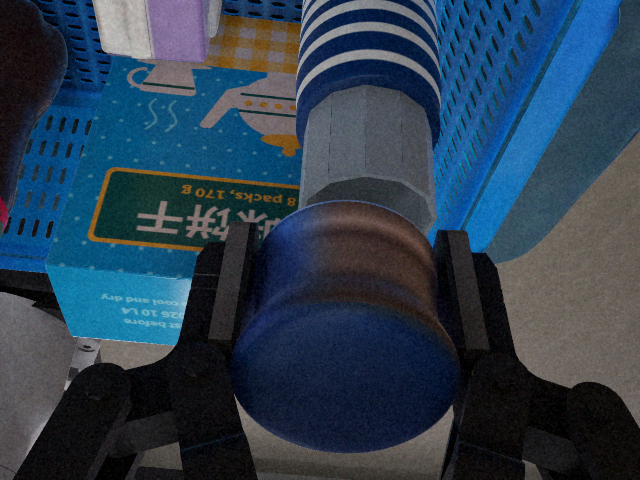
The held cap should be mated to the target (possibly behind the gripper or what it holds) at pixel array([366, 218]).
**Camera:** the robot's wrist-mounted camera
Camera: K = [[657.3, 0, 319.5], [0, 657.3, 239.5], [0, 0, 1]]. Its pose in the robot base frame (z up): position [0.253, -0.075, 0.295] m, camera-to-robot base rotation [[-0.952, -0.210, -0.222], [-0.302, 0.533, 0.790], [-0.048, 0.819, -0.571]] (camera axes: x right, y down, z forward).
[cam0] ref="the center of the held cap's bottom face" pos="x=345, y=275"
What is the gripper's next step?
Swing the held cap's tail end 18° away from the viewer, pivoting on its leading end. Move the held cap 6 mm to the right and 10 mm away from the viewer. Then guide it straight on.
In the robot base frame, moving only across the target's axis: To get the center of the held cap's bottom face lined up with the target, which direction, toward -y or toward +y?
+y
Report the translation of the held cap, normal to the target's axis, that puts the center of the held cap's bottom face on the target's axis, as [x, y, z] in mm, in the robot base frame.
[-8.5, 7.3, 0.0]
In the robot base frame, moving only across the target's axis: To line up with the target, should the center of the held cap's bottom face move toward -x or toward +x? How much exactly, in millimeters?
8 mm -x
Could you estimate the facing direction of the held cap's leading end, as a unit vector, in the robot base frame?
[-0.09, 0.30, -0.95]
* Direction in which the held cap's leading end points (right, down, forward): [0.04, -0.60, 0.80]
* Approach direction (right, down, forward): [0.05, -0.82, 0.57]
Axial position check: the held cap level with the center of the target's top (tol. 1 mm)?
No
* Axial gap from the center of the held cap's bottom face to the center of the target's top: 26 mm
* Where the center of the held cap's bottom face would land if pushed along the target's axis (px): x=348, y=197
